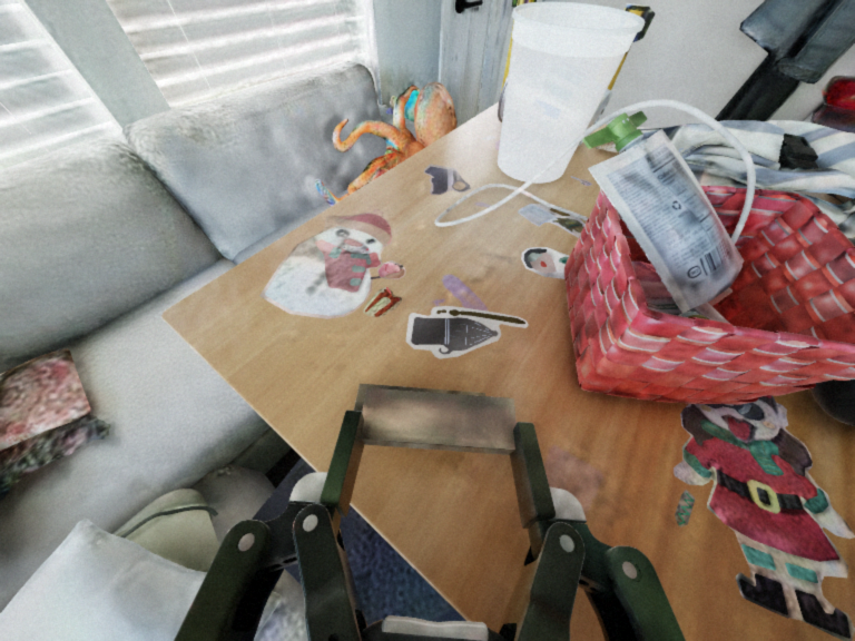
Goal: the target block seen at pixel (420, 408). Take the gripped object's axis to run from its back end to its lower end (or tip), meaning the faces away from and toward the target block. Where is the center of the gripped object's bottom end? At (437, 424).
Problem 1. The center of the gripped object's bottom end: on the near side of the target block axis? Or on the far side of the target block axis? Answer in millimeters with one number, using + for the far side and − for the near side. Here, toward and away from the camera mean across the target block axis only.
-10
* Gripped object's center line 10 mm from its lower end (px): (438, 419)
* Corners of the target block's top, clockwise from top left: (359, 382), (486, 391), (488, 436), (349, 425)
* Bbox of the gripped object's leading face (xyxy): [362, 397, 511, 455]
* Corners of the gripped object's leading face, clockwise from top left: (370, 397), (506, 406), (511, 455), (362, 444)
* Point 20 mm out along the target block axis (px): (420, 395)
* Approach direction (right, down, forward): [-0.02, 0.57, 0.82]
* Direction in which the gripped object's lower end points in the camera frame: [-0.02, 0.55, 0.83]
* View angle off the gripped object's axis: 14°
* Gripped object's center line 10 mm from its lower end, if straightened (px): (438, 419)
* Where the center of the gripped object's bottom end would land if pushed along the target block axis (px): (436, 428)
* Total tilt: 1°
